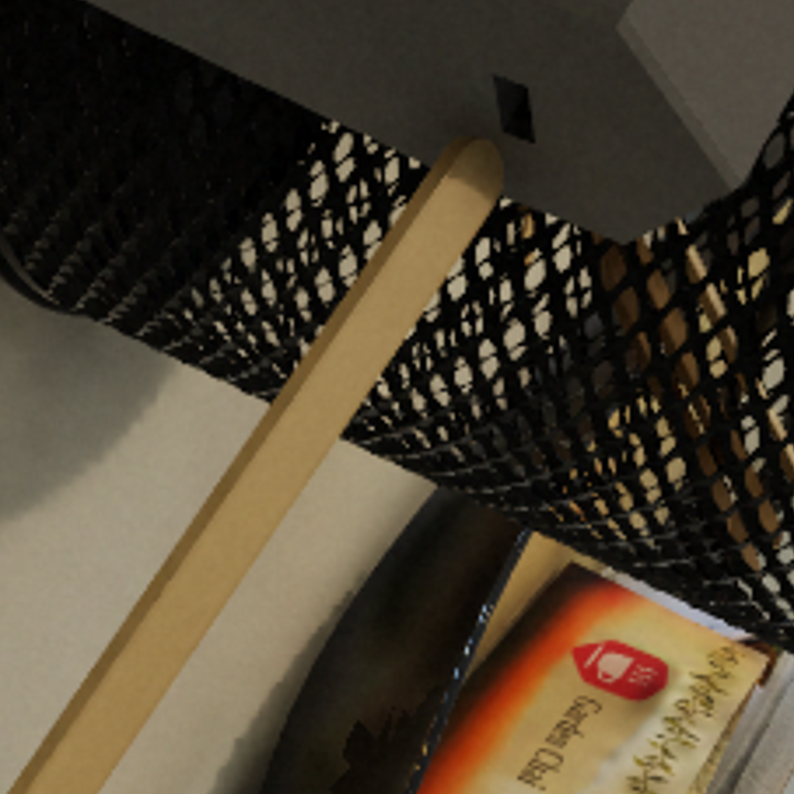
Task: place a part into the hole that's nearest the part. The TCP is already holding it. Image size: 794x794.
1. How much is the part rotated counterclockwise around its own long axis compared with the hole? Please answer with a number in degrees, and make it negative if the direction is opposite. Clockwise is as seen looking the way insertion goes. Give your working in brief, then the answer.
Across its leading end, its midline runs from (482, 145) to (498, 149)
Matched to the hole, that would run from (481, 143) to (499, 151)
So it's rolled about 21° counterclockwise
=> 21

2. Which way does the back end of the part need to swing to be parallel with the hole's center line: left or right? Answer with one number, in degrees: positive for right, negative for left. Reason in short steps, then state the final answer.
Leading end at (490, 147)
30 mm back along its center line: (187, 595)
If it were straight, that would be at (225, 618)
The difference has a component of 44.9 px left
At about 18.5 px/mm, that's 44.9 / 18.5 = 2.4 mm
Its back end leans asin(2.4 / 30) = 5° that way, so its leading end points right
=> 5

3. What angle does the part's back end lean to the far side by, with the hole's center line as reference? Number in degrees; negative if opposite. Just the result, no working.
1

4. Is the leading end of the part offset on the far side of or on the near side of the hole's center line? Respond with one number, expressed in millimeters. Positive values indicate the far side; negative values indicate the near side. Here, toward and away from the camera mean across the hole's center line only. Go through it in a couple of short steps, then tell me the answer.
Leading end at (490, 147), hole at (514, 110)
Gap along the axis ≈ 0.1 mm
Pushed straight in, it lands at (491, 145)
Its miss has a component of 41.6 px to the far side
Scale that way ≈ 8.18 px/mm
Offset = 41.6 / 8.18 = 5.1 mm
=> 5.1

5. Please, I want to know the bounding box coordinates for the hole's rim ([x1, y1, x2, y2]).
[491, 73, 535, 145]

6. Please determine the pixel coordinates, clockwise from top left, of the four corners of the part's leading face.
(465, 118), (482, 122), (514, 175), (498, 171)

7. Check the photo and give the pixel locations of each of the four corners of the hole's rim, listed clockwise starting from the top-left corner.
(491, 73), (527, 86), (535, 145), (502, 132)

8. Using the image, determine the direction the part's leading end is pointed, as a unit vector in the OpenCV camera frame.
[0.56, -0.83, 0.06]
